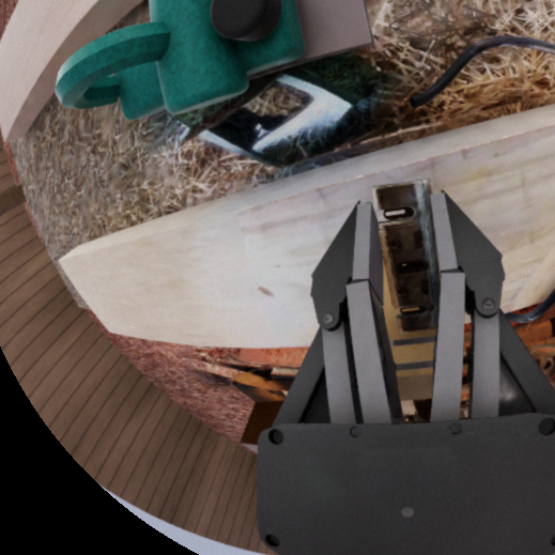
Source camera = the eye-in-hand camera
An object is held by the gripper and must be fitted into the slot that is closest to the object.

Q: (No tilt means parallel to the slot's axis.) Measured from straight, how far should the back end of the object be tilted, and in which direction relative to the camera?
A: 10°, toward the camera

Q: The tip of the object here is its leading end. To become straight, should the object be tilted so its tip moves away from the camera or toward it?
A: It should be tilted so its tip moves away from the camera.

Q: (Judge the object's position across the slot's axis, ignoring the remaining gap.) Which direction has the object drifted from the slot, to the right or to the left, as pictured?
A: It has drifted to the right.

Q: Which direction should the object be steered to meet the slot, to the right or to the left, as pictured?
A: It should be steered to the left.
